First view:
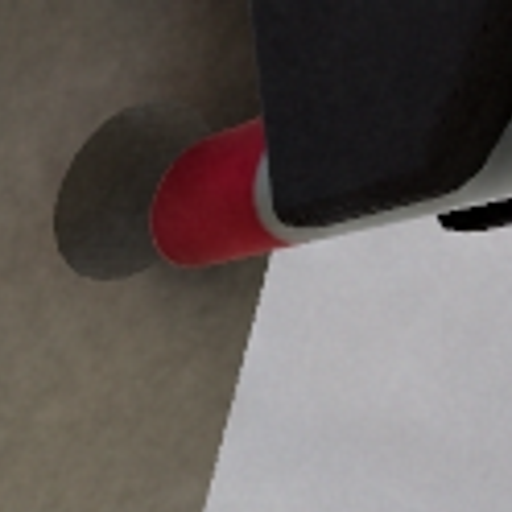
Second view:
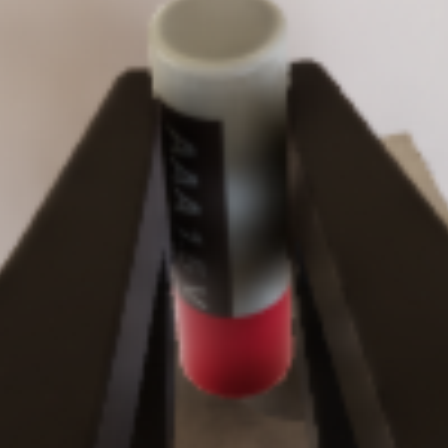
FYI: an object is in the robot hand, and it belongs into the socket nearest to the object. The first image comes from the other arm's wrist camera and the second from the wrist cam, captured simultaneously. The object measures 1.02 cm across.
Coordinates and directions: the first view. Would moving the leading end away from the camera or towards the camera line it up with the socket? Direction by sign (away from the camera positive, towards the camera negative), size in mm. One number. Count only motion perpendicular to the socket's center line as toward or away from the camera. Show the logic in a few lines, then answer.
The first view: leading end at (196, 205), socket at (133, 192)
The second view: leading end at (236, 364), socket at (302, 368)
Let g be the gap along the axis, d the offset away from the first view's camera, and s the offset downward in the first view
s ≈ 1.2 mm
In the first view it looks 5.3 mm out along the axis: 0.51 g + 0.86 d - 0.01 s = 5.3
In the second view it looks 0.7 mm out along the axis: 0.68 g - 0.08 d + 0.73 s = 0.7
Solving: g = 0.4 mm, d = 5.9 mm
Answer: -5.9

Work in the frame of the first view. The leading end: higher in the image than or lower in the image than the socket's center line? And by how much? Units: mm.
lower, 1.2 mm
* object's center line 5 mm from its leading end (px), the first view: (235, 193)
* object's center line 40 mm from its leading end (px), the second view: (220, 65)
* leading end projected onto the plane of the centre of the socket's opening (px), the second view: (237, 366)
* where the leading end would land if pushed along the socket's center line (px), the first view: (194, 205)

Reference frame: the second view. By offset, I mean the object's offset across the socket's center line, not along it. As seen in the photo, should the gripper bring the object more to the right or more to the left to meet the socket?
It should bring it more to the right.

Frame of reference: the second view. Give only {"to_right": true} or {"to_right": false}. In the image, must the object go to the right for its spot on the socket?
{"to_right": true}
